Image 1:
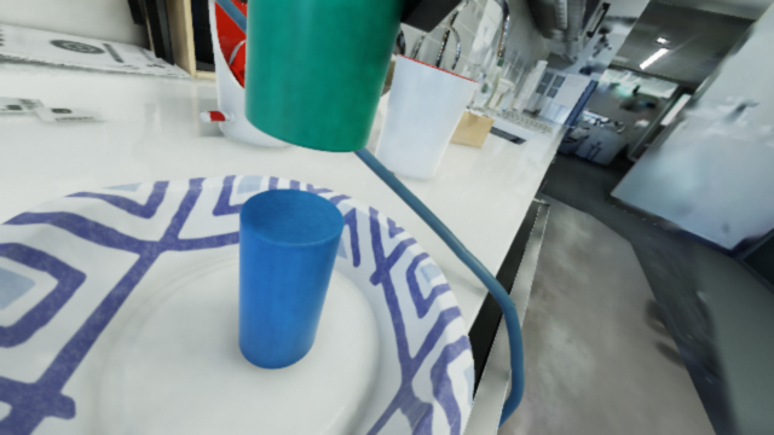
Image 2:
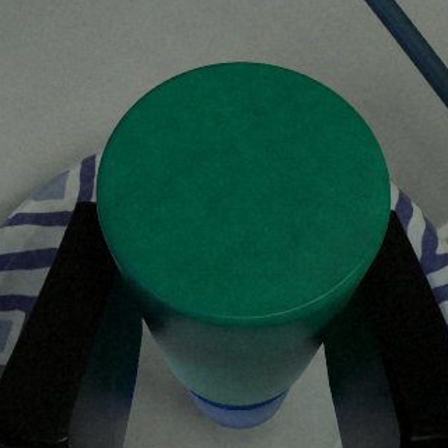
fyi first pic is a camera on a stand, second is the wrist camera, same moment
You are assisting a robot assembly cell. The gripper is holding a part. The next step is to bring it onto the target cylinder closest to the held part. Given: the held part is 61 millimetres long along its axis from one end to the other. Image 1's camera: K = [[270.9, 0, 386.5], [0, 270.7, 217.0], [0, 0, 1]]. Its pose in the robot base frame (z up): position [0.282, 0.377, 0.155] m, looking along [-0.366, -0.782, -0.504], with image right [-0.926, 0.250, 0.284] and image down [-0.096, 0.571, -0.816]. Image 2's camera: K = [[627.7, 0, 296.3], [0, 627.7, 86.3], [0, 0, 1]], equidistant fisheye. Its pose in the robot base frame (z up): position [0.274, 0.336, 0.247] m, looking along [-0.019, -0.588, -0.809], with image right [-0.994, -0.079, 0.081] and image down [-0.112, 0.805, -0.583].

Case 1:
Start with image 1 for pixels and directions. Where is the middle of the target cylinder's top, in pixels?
[295, 212]
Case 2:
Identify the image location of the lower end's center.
[310, 129]
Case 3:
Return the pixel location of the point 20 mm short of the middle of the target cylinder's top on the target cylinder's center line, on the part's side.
[304, 148]
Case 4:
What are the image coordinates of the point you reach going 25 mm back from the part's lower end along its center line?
[330, 3]
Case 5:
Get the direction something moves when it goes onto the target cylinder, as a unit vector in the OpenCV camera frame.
[-0.28, 0.82, 0.50]
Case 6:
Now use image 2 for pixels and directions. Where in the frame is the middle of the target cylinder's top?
[237, 345]
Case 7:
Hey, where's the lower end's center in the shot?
[237, 329]
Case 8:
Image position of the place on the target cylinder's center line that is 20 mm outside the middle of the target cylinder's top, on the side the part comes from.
[236, 324]
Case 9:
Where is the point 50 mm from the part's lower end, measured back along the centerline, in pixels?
[242, 222]
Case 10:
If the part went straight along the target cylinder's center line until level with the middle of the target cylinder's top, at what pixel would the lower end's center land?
[238, 356]
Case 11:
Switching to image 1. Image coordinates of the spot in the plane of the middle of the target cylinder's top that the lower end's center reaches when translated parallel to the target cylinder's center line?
[297, 217]
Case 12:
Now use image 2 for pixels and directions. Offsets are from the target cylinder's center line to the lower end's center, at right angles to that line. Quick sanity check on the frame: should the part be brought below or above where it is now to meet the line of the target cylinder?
Above
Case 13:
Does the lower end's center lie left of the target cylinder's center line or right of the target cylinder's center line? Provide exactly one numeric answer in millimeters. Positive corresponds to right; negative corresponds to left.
0
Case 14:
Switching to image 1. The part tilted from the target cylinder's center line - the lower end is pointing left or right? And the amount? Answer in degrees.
left, 1 deg
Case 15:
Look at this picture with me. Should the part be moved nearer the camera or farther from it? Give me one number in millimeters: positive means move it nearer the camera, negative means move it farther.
-3 mm
